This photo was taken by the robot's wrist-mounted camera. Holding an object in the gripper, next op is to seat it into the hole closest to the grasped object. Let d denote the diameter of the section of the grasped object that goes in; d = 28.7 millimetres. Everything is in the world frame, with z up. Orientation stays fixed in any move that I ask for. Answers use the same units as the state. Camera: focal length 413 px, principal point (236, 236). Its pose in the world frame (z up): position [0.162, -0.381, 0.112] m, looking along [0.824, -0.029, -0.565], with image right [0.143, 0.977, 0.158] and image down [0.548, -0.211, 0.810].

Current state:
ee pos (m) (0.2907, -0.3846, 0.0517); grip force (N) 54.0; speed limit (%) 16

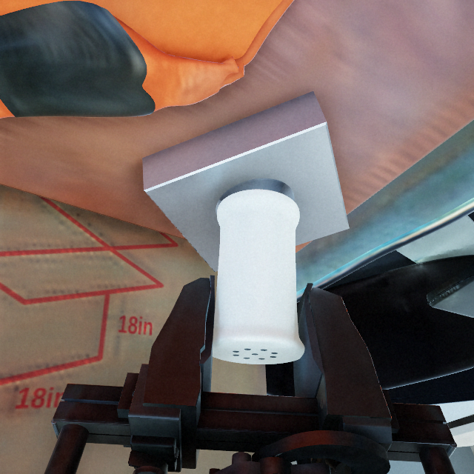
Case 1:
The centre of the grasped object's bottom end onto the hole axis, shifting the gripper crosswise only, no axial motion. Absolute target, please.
(0.2969, -0.3848, 0.0517)

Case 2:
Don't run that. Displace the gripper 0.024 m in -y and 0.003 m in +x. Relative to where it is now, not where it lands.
(0.0030, -0.0240, 0.0000)

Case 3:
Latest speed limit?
16%
